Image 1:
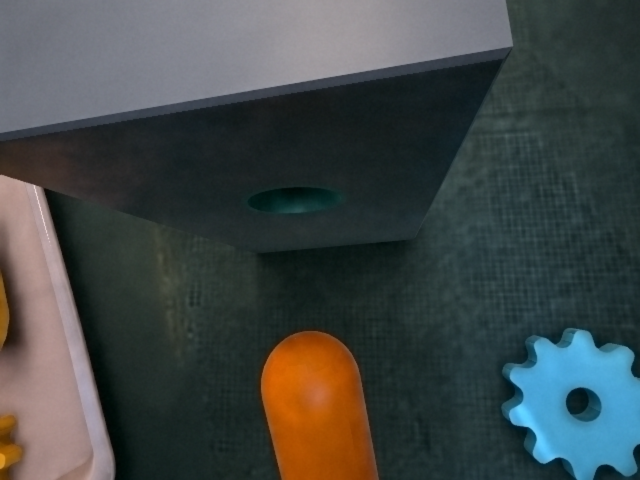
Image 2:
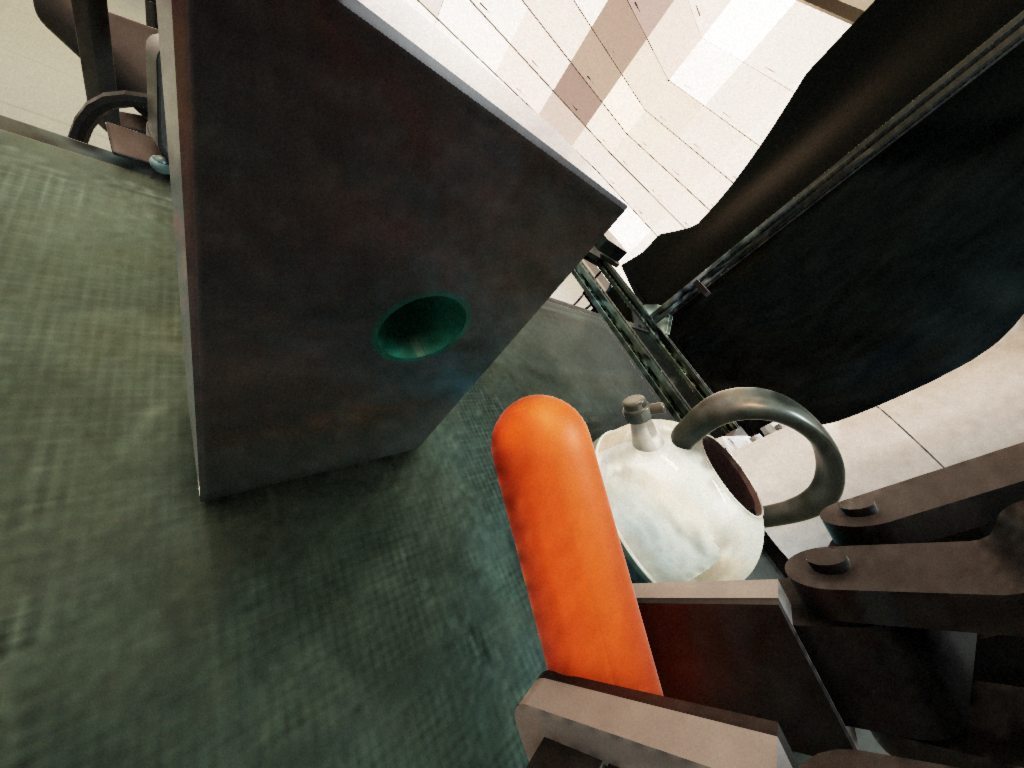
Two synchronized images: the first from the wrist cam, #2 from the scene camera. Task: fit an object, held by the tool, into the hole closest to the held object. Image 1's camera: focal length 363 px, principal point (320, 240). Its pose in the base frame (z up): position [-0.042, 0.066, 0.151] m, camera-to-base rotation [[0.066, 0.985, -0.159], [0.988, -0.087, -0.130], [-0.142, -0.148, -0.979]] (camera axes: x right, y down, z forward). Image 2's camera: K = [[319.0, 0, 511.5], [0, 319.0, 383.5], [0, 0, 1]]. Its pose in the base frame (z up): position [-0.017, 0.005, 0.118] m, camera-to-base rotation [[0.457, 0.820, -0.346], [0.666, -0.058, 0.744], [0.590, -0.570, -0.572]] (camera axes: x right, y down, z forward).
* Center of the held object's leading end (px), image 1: (301, 336)
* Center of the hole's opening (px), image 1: (294, 201)
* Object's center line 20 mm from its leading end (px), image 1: (320, 429)
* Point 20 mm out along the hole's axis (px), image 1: (299, 285)
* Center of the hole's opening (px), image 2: (424, 330)
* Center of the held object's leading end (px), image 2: (527, 395)
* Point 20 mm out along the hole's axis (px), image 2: (456, 397)
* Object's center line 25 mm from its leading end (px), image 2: (561, 523)
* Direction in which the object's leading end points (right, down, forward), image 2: [-0.26, -0.96, 0.07]
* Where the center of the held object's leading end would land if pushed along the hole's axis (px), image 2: (464, 286)
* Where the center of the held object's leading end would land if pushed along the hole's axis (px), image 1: (292, 180)

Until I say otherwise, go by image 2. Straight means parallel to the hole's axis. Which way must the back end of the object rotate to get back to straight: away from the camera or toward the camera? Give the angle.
Toward the camera, 17.5°

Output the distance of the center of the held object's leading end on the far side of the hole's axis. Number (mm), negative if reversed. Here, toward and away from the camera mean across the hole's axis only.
-8.2

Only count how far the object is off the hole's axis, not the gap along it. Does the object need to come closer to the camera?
No.

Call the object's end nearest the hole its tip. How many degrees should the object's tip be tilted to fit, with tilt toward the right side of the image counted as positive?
-12.8°

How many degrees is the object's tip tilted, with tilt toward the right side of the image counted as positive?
12.8°
